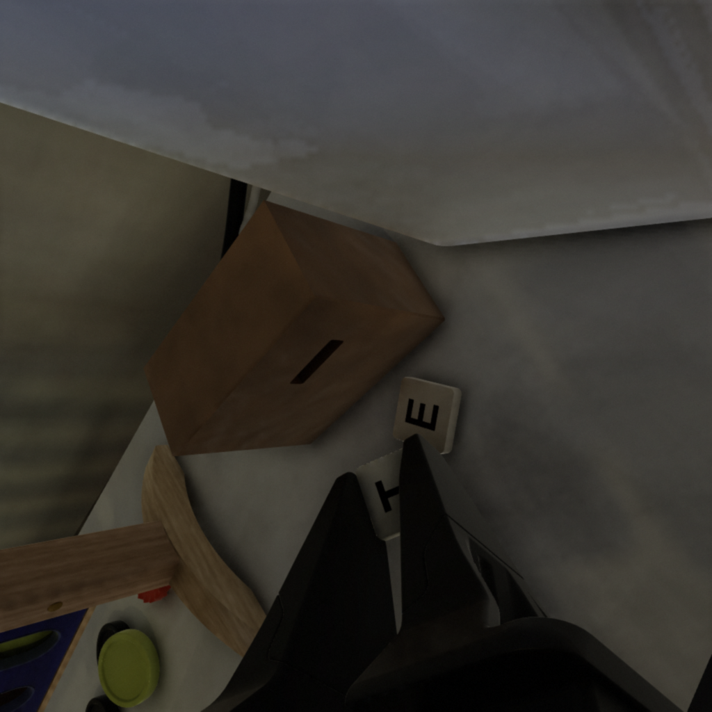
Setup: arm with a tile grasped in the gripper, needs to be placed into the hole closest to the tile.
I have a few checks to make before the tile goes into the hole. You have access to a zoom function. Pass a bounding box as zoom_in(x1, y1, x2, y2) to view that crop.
zoom_in(260, 310, 470, 520)
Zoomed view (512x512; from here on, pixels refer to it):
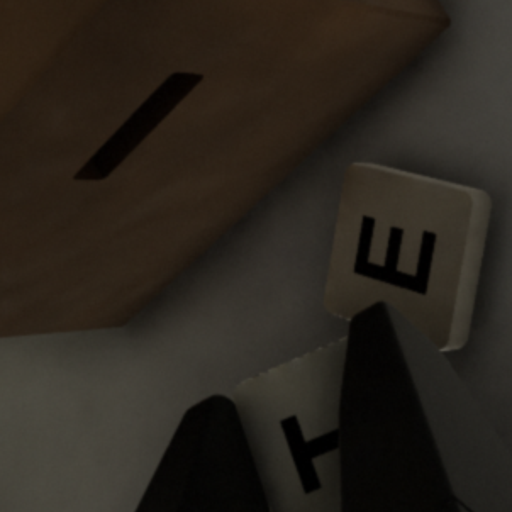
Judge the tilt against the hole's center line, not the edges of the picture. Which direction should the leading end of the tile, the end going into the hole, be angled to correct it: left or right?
left
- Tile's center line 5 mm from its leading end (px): (330,399)
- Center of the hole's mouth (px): (136,128)
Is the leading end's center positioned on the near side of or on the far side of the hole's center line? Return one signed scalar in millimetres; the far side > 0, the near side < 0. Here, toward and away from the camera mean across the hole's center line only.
+6.1
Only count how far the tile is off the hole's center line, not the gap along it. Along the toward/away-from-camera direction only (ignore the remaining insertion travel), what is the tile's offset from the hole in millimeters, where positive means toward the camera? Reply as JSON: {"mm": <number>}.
{"mm": -6.1}
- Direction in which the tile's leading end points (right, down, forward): [-0.31, -0.84, 0.45]
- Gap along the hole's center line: 30.8 mm
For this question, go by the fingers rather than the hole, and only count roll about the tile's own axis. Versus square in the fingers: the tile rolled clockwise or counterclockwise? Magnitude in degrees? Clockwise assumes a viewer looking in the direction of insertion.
Clockwise, 18 deg
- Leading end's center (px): (314,355)
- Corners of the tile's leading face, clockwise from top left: (226,386), (392,315), (401,325), (240,394)
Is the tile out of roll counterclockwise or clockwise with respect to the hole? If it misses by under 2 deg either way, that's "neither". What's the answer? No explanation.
Clockwise
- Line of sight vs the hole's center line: 63 deg
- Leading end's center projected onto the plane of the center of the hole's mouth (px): (194,125)
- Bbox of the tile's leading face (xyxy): [226, 315, 401, 394]
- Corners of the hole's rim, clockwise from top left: (173,71), (206,75), (103,180), (70,179)
